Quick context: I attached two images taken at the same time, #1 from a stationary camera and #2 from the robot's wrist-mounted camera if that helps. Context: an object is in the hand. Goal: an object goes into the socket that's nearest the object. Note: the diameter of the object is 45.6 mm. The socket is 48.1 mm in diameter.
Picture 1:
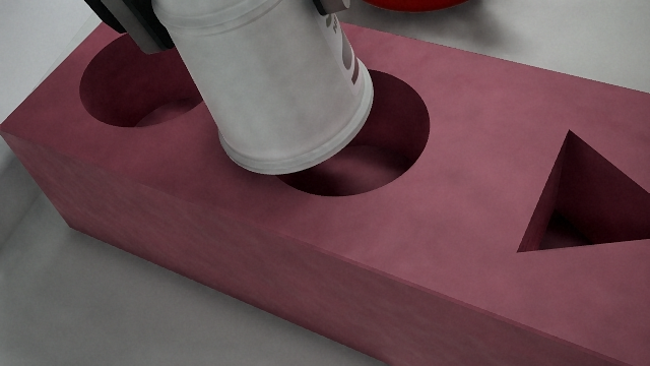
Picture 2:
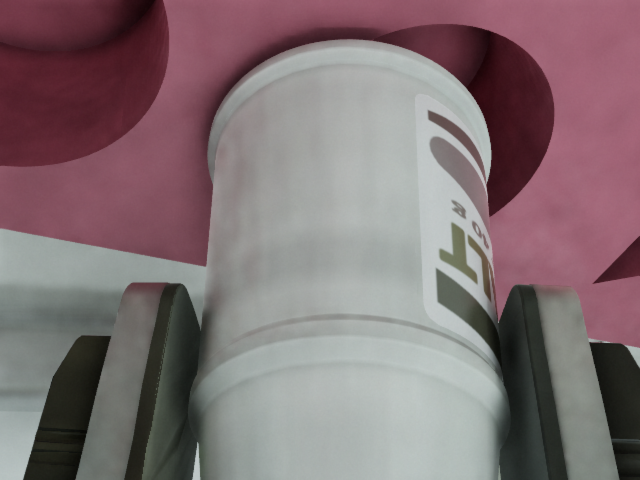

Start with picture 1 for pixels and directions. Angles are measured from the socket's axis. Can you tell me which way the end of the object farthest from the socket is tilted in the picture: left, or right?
Left
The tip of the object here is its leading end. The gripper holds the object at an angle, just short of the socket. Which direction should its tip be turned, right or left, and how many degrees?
Left, 10 degrees
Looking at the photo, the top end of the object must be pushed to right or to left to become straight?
right
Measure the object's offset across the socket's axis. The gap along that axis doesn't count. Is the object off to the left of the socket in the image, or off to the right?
It's off to the left.
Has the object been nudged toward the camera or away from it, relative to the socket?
Away from it
